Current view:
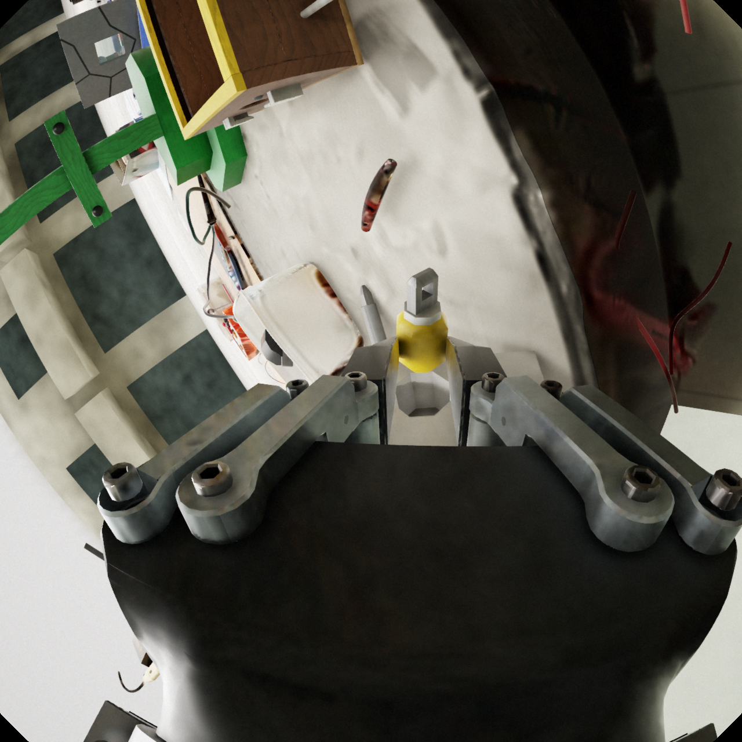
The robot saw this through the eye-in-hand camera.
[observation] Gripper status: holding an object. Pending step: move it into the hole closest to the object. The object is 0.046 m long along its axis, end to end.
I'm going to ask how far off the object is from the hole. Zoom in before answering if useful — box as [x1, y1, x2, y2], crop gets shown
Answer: [310, 230, 520, 440]
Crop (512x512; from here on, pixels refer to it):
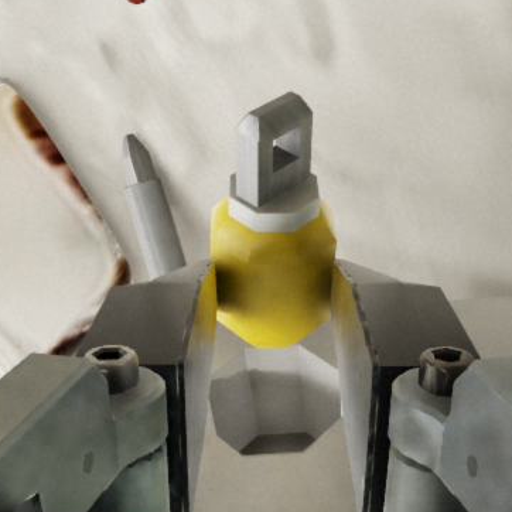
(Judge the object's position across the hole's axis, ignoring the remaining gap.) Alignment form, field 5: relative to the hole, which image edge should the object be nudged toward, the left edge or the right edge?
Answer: Left edge
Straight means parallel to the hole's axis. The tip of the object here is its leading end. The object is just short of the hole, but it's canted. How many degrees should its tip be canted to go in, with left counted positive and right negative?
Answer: -6.6°
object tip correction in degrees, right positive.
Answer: 6.6
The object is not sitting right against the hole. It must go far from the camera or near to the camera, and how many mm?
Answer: Near to the camera, by 8 mm.
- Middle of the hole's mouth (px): (271, 397)
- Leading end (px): (270, 329)
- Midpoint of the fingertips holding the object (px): (273, 276)
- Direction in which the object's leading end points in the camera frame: [0.08, 0.69, 0.72]
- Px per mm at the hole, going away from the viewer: 4.2
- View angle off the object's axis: 44.7°
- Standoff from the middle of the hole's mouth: 9 mm
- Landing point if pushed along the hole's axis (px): (274, 363)
